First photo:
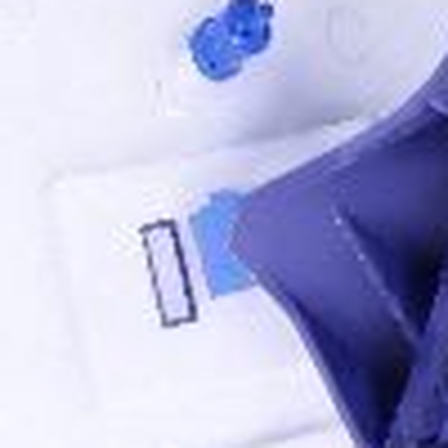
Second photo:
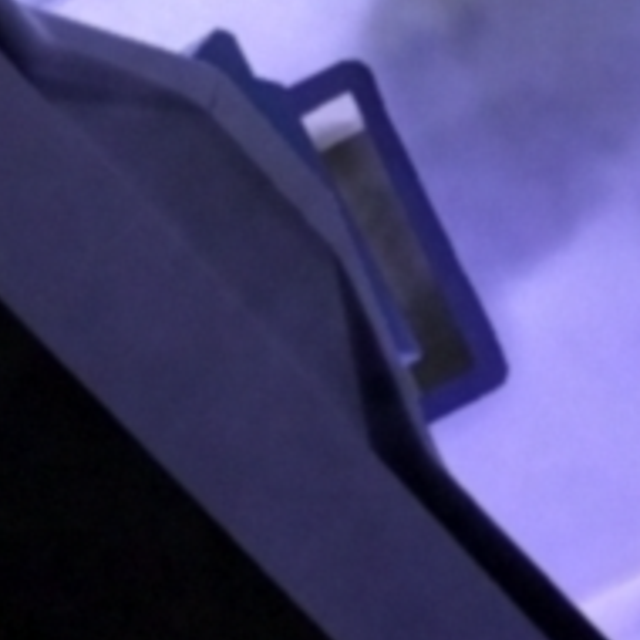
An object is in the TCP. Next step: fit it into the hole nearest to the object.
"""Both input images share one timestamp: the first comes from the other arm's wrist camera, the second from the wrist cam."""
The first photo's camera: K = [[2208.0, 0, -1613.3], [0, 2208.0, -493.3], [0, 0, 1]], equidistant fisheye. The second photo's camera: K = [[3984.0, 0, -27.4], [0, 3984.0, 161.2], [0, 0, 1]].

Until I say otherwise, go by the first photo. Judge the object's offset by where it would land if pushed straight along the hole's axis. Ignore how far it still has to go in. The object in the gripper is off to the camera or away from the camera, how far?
Away from the camera, 1 mm.
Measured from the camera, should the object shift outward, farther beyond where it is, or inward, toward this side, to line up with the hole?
Inward
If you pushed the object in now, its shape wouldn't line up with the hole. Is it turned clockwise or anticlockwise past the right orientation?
It's turned anticlockwise past it.
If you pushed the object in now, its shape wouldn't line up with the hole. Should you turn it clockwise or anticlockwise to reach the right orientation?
Turn it clockwise.
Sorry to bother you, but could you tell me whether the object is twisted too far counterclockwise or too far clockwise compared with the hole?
Counterclockwise
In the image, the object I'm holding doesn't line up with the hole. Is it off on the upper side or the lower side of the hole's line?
lower
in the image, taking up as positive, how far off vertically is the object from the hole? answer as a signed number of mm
-1 mm
